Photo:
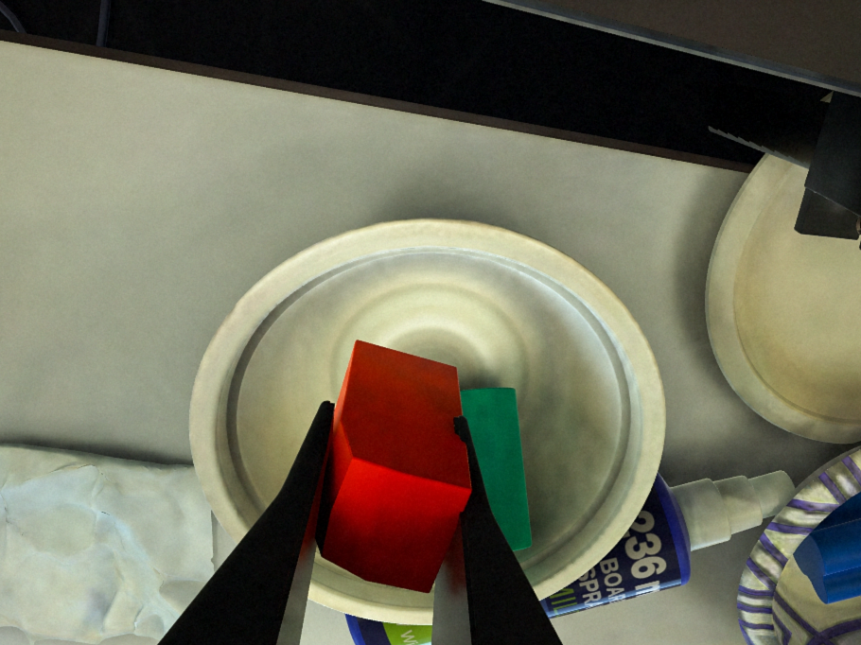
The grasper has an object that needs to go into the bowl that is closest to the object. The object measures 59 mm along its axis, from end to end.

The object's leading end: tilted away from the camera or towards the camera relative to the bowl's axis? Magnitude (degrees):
1 degree away
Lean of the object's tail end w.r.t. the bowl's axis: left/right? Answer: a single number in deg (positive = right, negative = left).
0
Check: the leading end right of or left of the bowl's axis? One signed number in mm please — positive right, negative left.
-12.2
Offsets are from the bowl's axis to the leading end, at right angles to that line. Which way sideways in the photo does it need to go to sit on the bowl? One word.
right
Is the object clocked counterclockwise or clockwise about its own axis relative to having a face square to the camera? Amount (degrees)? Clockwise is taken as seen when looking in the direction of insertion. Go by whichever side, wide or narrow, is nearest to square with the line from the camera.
13 degrees clockwise
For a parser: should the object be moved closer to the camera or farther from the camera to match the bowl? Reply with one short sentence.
It should be moved farther from the camera.
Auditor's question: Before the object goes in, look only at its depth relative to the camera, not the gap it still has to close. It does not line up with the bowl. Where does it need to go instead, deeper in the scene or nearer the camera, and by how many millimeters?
Deeper in the scene, 31.4 mm
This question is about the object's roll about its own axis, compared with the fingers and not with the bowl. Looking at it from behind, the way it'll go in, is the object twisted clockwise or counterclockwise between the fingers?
clockwise
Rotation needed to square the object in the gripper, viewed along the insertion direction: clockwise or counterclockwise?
Counterclockwise
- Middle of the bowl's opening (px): (432,451)
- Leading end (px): (392,397)
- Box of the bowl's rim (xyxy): [217, 248, 639, 606]
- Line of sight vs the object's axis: 28 degrees
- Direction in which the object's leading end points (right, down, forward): [-0.07, -0.43, 0.90]
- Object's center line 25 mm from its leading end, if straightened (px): (389,445)
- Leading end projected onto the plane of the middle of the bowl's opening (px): (394,366)
